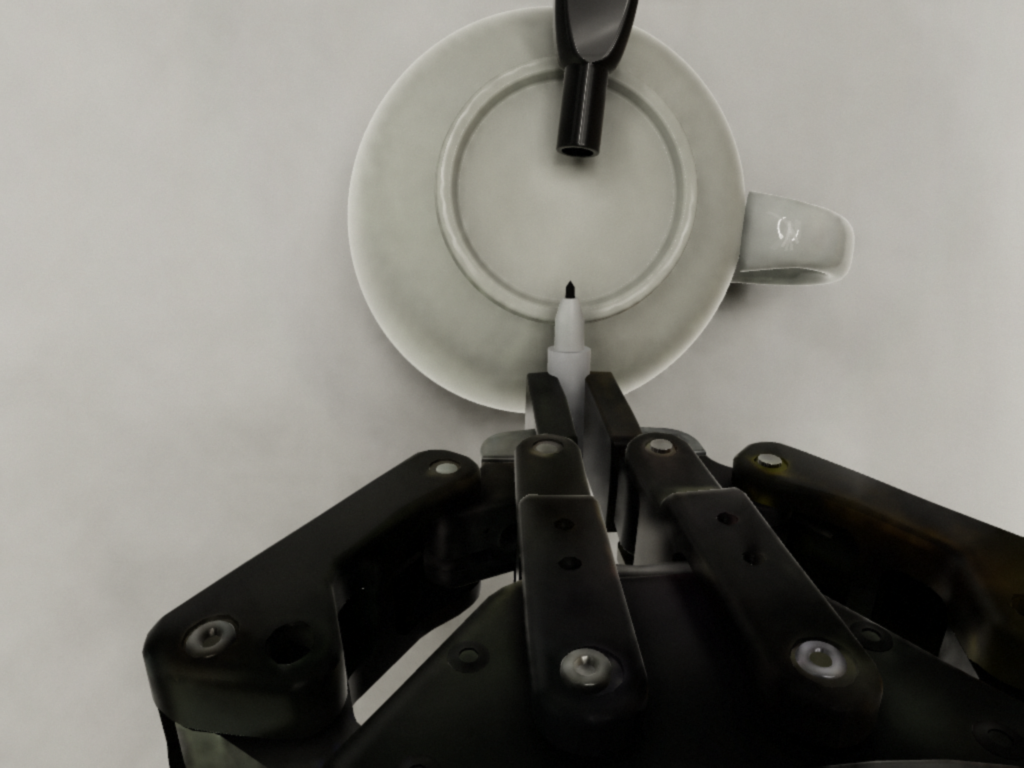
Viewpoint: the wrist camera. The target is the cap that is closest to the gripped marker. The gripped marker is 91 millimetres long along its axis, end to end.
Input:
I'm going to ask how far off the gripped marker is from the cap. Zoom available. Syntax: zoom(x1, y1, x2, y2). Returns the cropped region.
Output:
zoom(370, 40, 760, 430)
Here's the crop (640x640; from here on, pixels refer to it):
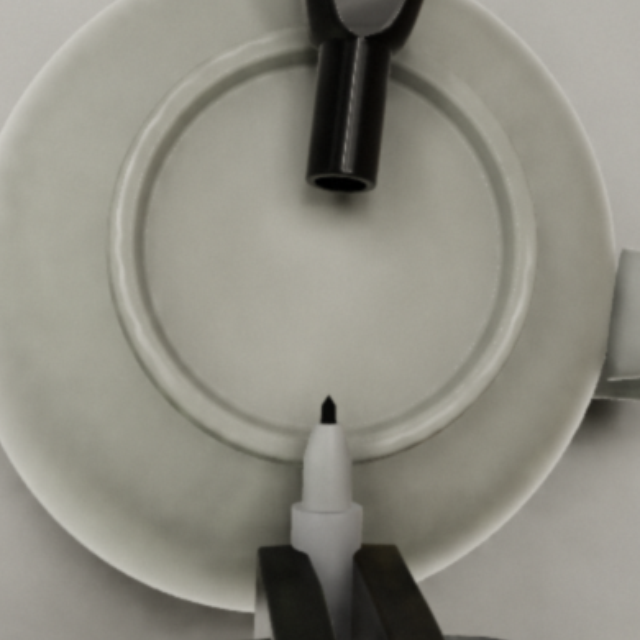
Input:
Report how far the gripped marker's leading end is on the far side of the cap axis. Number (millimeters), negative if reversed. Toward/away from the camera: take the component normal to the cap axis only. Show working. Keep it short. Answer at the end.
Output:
Leading end at [328, 394], cap at [340, 183]
Gap along the axis ≈ 29.7 mm
Pushed straight in, it lands at [353, 179]
Its miss has a component of 5.8 px towards the camera
Scale that way ≈ 1.97 px/mm
Offset = 5.8 / 1.97 = 2.9 mm
Answer: -2.9
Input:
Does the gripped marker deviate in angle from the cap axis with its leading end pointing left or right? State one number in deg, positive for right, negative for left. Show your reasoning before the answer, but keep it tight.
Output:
Leading end at [328, 394]
20 mm back along its center line: [326, 533]
If it were straight, that would be at [312, 536]
The difference has a component of 13.8 px right
At about 7.05 px/mm, that's 13.8 / 7.05 = 2.0 mm
Its back end leans asin(2.0 / 20) = 6° that way, so its leading end points left
Answer: -6
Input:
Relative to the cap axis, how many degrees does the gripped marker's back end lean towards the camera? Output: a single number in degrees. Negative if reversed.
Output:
-12
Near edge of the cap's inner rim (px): [341, 176]
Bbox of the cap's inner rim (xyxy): [314, 176, 367, 191]
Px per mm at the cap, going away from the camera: 1.9
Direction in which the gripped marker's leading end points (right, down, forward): [0.00, -0.97, -0.26]
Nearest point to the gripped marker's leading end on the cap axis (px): [316, 394]
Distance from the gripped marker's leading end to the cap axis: 3.4 mm
